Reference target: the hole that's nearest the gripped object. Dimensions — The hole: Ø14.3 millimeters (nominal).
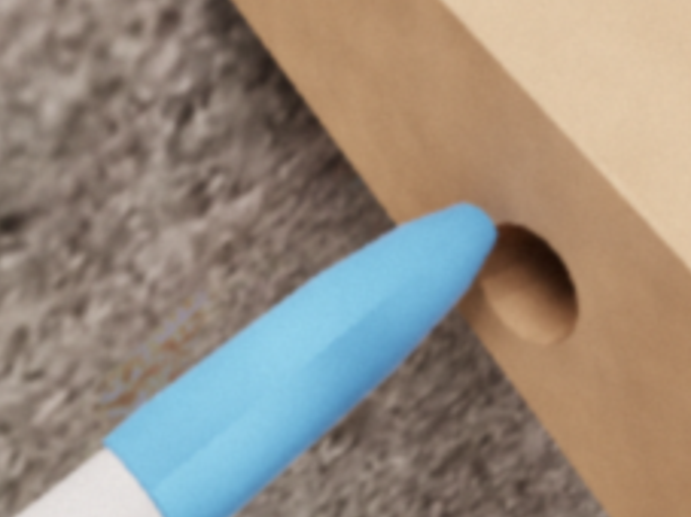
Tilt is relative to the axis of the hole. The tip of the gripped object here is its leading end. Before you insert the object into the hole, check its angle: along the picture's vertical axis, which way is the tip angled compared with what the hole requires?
Up

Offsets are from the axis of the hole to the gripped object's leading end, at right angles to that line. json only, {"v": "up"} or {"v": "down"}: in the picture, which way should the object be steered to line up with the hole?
{"v": "down"}
